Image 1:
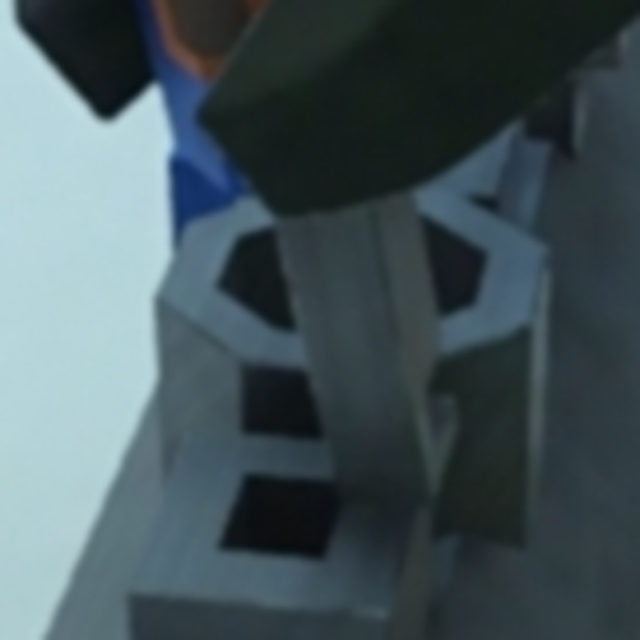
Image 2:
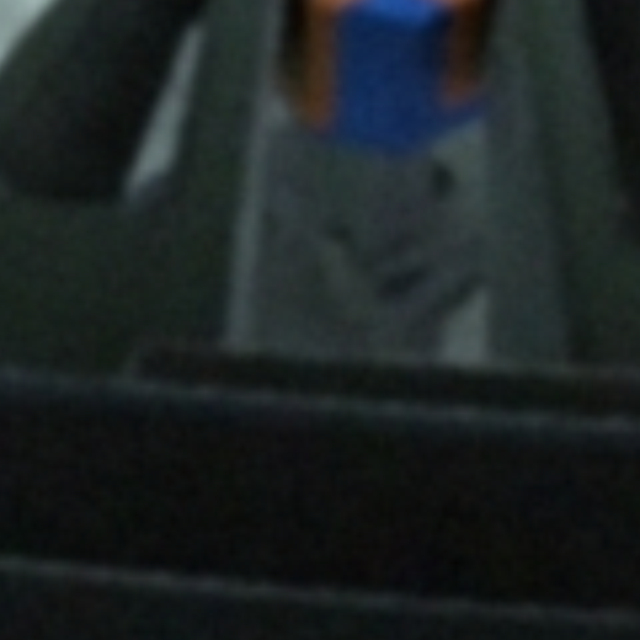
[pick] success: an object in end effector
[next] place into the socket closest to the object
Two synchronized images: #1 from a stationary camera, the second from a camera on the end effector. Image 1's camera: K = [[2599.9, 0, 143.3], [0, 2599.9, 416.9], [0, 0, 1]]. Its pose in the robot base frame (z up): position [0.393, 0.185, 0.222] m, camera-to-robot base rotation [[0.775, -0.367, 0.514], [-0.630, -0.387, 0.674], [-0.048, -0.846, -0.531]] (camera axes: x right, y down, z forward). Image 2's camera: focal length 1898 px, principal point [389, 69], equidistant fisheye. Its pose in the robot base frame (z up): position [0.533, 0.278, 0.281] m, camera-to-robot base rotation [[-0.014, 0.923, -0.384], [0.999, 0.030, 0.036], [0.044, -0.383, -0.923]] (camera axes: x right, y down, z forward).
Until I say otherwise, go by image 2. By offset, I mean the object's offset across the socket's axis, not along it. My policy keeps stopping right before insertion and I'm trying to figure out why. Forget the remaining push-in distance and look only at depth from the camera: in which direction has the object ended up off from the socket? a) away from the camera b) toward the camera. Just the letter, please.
b

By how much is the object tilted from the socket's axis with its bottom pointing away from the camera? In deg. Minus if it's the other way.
-12

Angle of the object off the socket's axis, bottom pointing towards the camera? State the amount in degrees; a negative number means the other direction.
12

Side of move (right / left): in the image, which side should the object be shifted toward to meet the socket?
Right

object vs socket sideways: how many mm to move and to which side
1.9 mm, right

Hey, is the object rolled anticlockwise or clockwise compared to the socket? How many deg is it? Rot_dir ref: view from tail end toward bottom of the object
clockwise, 5°

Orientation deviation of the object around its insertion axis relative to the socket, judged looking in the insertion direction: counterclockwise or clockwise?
clockwise

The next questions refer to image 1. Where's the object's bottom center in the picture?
[399, 465]

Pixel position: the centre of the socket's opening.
[283, 515]

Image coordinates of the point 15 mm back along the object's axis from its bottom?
[359, 275]

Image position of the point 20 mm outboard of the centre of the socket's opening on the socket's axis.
[276, 228]

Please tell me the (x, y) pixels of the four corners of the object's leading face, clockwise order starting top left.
[367, 421], [460, 424], [433, 511], [338, 507]

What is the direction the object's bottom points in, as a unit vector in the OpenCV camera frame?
[0.22, 0.75, 0.62]

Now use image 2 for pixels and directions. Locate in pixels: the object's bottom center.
[365, 243]

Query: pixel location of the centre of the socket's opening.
[397, 166]

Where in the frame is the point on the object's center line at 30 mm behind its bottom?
[383, 26]

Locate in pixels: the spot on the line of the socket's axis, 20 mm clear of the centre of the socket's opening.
[411, 76]

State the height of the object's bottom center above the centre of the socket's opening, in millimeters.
1.7 mm

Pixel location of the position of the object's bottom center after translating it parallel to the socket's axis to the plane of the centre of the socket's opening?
[364, 249]

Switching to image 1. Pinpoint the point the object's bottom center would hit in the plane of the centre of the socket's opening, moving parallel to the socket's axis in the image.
[399, 487]

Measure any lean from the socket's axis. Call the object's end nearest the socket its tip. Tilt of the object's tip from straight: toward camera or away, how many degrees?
Away, 8°
